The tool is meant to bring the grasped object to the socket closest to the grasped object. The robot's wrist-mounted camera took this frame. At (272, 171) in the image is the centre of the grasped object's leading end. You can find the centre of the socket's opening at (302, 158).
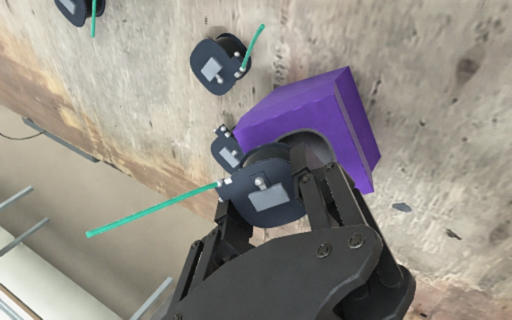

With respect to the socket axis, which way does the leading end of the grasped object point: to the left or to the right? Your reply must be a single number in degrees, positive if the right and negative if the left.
-4
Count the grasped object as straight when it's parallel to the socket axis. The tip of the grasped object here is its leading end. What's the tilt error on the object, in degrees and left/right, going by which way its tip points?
4° left
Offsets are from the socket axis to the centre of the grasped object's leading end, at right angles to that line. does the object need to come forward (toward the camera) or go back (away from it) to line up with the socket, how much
back, 2 mm
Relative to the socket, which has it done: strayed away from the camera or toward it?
toward
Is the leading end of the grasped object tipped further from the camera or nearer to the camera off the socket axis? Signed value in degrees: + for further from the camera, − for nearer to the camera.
2
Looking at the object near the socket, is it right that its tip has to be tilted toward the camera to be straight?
Yes
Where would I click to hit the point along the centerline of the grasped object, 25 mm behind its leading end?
(268, 200)
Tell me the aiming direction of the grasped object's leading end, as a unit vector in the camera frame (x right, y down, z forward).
[0.12, -0.49, 0.86]
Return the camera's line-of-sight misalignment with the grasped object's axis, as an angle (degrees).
32
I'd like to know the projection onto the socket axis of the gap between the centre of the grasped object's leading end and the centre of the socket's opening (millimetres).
22
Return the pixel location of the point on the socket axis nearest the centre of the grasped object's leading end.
(298, 181)
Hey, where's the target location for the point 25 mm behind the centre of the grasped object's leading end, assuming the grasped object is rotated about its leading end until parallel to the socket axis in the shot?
(264, 201)
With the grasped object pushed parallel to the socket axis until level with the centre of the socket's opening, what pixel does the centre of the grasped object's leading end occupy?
(279, 150)
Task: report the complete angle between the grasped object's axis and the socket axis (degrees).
5
